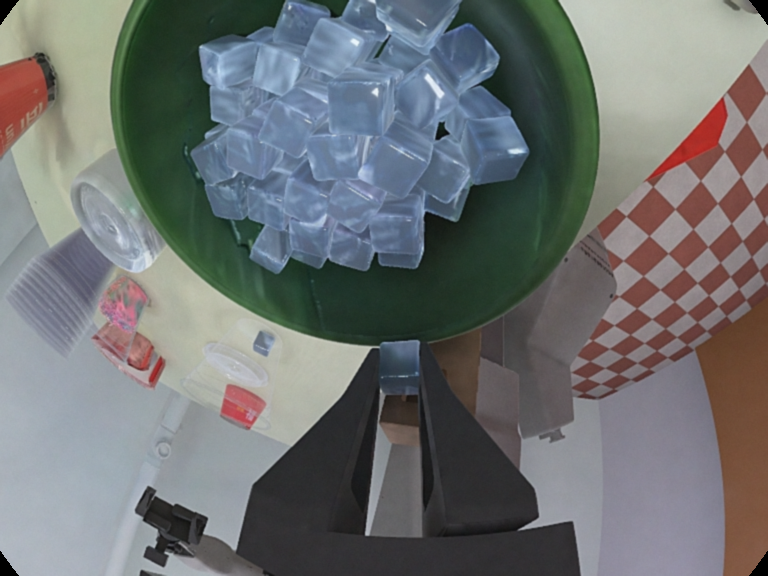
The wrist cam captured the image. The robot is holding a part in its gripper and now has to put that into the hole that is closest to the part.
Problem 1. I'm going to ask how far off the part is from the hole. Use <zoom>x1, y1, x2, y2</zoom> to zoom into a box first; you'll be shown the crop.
<zoom>350, 340, 470, 460</zoom>
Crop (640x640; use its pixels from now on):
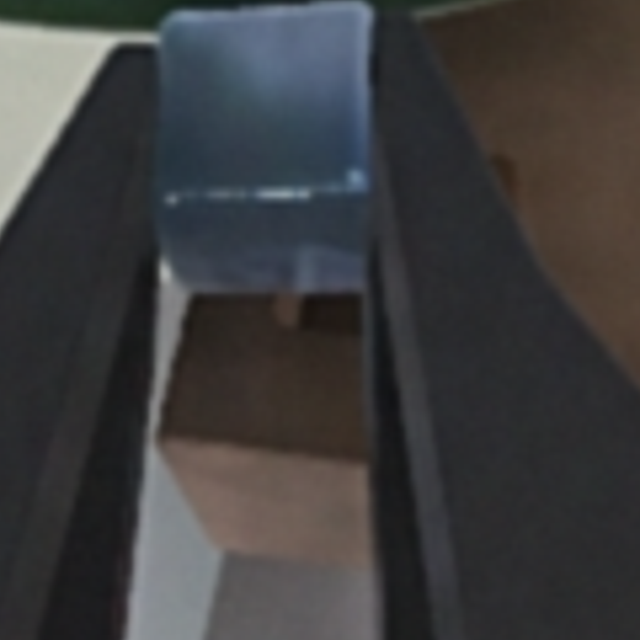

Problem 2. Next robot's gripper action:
Turn the part 8.8° clockwise, as seen from its back end. Shift the part 8.4 mm to the right and 1.1 mm toward the viewer. Then guide it straight in.

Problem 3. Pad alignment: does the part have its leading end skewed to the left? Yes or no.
No

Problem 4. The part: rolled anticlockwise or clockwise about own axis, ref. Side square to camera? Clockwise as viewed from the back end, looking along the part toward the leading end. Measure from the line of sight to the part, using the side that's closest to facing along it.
Clockwise

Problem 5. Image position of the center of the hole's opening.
(400, 240)

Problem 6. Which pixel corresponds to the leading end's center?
(292, 201)

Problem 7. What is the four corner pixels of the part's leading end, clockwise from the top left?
(190, 113), (402, 103), (402, 295), (176, 301)

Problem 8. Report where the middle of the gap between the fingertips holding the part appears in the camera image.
(264, 81)

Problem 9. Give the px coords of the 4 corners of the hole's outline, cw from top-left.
(311, 136), (525, 155), (498, 351), (270, 325)

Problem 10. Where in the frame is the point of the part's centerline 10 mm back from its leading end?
(274, 145)

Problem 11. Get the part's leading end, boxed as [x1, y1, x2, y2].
[176, 103, 402, 301]

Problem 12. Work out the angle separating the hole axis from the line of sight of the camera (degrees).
26.5

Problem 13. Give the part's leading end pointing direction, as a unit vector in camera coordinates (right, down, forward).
[0.20, 0.67, 0.72]

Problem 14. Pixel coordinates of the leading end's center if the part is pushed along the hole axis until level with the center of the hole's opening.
(304, 248)
